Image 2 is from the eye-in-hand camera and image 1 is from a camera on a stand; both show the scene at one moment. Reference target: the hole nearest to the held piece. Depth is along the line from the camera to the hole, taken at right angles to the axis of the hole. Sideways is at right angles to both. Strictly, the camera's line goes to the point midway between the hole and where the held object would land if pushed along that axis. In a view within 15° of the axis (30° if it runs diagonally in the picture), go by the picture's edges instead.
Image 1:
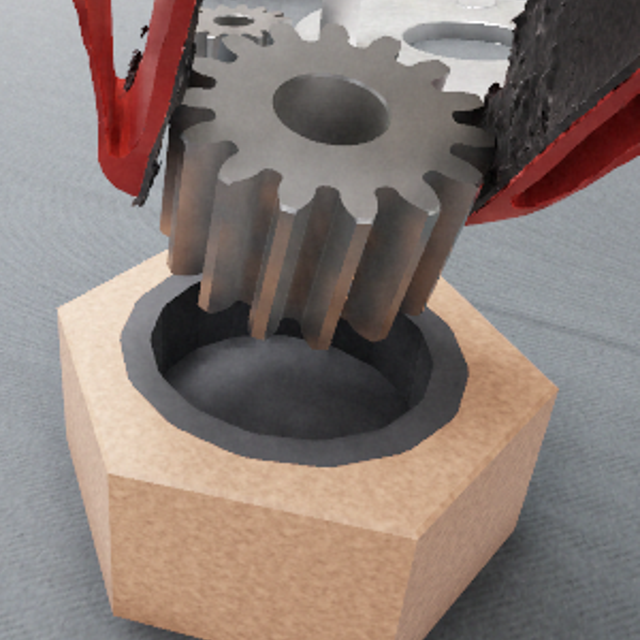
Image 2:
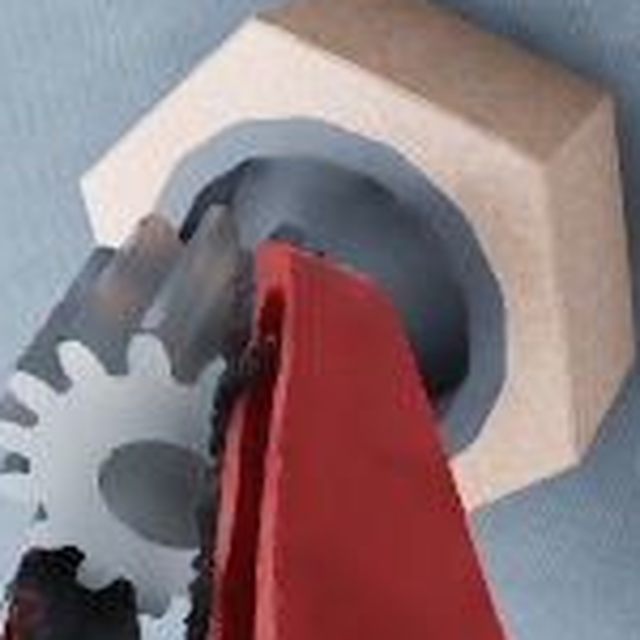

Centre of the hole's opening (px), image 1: (287, 342)
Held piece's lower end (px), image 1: (296, 240)
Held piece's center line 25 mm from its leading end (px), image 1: (330, 111)
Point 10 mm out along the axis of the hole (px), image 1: (292, 291)
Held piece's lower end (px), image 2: (231, 357)
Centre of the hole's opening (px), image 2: (314, 312)
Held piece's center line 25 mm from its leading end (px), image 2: (168, 493)
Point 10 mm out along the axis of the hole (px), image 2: (277, 345)
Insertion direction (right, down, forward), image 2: [0.54, -0.50, 0.68]
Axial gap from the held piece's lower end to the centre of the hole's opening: 17.8 mm
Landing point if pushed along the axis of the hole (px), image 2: (299, 297)
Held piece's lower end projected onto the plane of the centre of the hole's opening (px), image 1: (287, 332)

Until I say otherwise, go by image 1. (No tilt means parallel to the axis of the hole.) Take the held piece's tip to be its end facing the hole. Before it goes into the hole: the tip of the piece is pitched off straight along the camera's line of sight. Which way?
Away from the lens

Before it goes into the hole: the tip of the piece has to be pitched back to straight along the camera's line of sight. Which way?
Toward the lens

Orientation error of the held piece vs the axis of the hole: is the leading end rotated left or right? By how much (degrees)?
Left, 6°

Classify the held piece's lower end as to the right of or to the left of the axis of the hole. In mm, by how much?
Left, 0.2 mm

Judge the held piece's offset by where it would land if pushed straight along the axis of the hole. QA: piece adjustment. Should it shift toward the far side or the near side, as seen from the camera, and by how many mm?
Near side, 2.7 mm

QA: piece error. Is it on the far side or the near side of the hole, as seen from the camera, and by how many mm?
Far side, 2.7 mm
